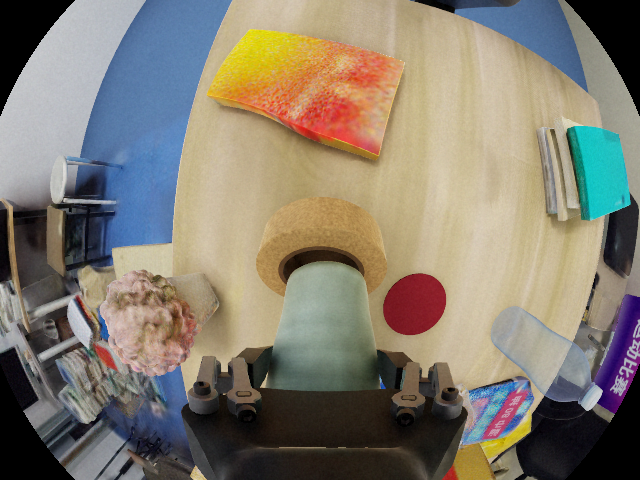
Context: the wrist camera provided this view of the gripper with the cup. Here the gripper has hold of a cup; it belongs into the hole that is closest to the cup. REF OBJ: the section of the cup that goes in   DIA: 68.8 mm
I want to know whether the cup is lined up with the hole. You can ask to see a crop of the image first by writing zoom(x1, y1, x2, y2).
zoom(200, 210, 440, 450)
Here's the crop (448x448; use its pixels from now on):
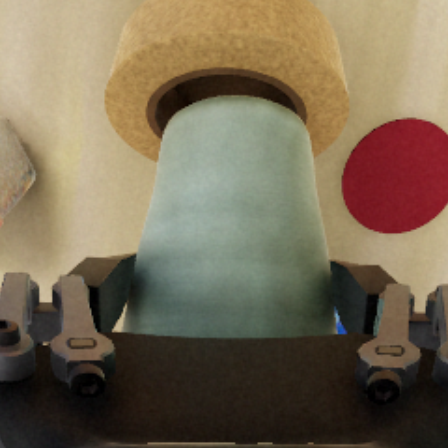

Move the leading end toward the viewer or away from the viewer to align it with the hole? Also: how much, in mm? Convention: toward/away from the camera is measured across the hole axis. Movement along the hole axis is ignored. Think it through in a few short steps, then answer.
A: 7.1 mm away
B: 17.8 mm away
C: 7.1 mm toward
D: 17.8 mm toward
Leading end at (236,134), hole at (226,121)
Gap along the axis ≈ 12.5 mm
Pushed straight in, it lands at (236,113)
Its miss has a component of 8.6 px toward the viewer
Scale that way ≈ 1.21 px/mm
Offset = 8.6 / 1.21 = 7.1 mm
Final answer: A

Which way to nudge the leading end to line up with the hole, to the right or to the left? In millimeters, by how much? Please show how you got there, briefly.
Leading end at (236,134), hole at (226,121)
Gap along the axis ≈ 12.5 mm
Pushed straight in, it lands at (236,113)
Its miss has a component of 10.3 px to the right
Scale that way ≈ 2.06 px/mm
Offset = 10.3 / 2.06 = 5.0 mm
Final answer: Left, 5.0 mm

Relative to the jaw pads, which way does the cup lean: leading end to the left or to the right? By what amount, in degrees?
0°

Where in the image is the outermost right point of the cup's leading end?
(303,136)

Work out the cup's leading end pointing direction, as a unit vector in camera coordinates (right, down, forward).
[0.04, -0.73, 0.69]

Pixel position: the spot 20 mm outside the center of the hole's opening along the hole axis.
(224,156)
